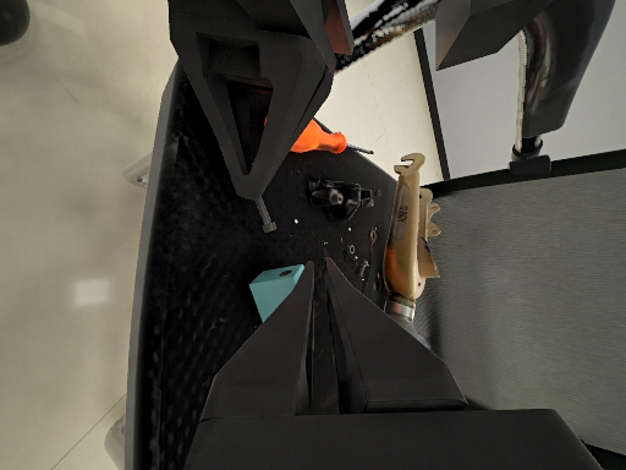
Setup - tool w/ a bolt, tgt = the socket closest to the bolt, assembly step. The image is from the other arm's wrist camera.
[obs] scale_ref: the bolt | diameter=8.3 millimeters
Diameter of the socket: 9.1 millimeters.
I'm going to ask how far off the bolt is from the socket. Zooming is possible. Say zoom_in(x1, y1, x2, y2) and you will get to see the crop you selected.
zoom_in(190, 160, 330, 300)
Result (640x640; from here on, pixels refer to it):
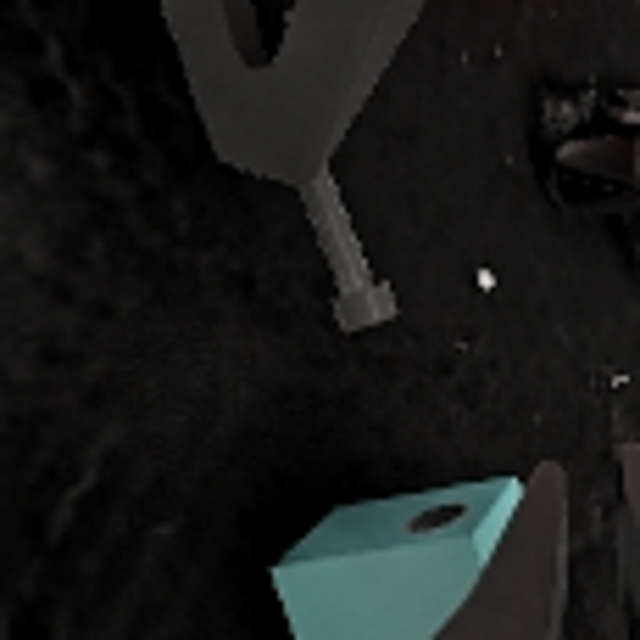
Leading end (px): (372, 325)
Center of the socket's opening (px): (436, 517)
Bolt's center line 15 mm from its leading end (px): (332, 225)
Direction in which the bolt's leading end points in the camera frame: [0.34, 0.93, 0.15]
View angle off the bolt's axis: 86°
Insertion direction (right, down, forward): [0.27, 0.94, 0.19]
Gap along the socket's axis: 30.4 mm
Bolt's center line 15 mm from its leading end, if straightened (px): (340, 223)
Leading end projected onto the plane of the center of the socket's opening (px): (434, 518)
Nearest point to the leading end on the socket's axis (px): (375, 324)
